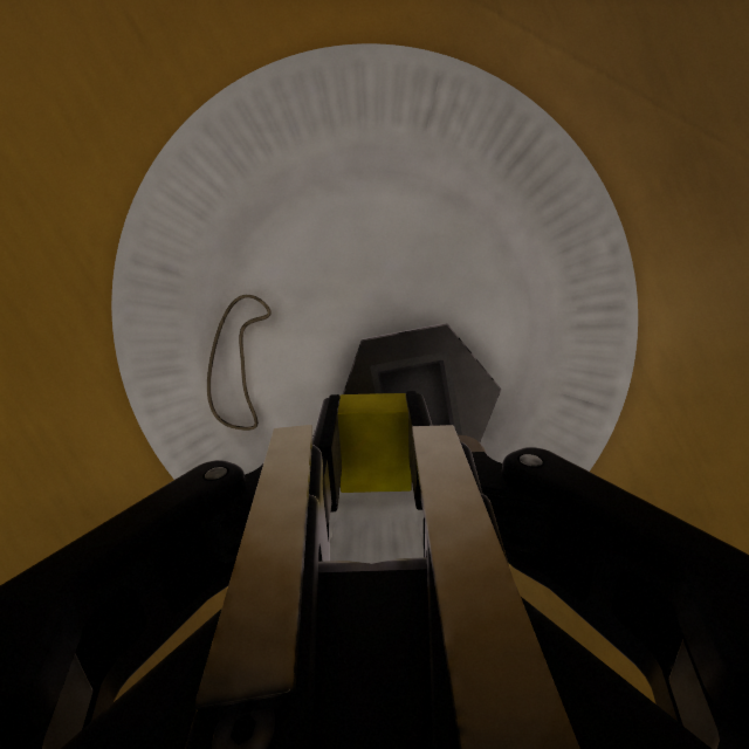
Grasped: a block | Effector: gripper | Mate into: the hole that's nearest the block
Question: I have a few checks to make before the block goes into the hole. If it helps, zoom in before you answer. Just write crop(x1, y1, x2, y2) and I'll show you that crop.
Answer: crop(280, 330, 520, 570)
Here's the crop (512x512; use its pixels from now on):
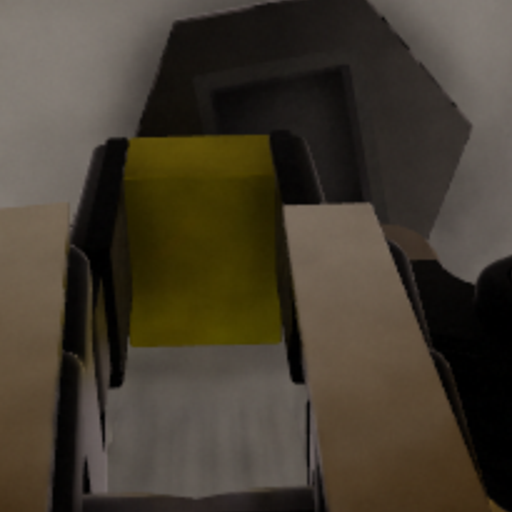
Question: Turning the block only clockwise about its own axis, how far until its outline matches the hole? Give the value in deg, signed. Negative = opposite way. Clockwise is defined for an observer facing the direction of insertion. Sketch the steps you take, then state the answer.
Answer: Across its leading end, its midline runs from (132, 217) to (273, 213)
Matched to the hole, that would run from (133, 227) to (272, 203)
So it's rolled about 9° clockwise
So: -9
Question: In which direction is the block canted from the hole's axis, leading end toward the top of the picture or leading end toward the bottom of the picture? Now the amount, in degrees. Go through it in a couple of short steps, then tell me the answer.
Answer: Leading end at (202, 215)
10 mm back along its center line: (203, 242)
If it were straight, that would be at (203, 231)
The difference has a component of 11.8 px toward the bottom of the picture
At about 5.62 px/mm, that's 11.8 / 5.62 = 2.1 mm
Its tail end leans asin(2.1 / 10) = 12° that way, so its leading end points toward the top of the picture
So: 12° up
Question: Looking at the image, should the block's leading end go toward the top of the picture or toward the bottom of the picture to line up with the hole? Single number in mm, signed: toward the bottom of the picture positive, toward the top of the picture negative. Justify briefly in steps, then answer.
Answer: Leading end at (202, 215), hole at (293, 160)
Gap along the axis ≈ 15.3 mm
Pushed straight in, it lands at (202, 194)
Its miss has a component of 34.3 px toward the bottom of the picture
Scale that way ≈ 4.78 px/mm
Offset = 34.3 / 4.78 = 7.2 mm
So: -7.2
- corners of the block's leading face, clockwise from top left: (127, 136), (273, 133), (272, 288), (136, 291)
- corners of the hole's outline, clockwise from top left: (208, 89), (349, 63), (376, 228), (239, 253)
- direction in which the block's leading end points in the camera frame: [-0.01, -0.33, 0.94]
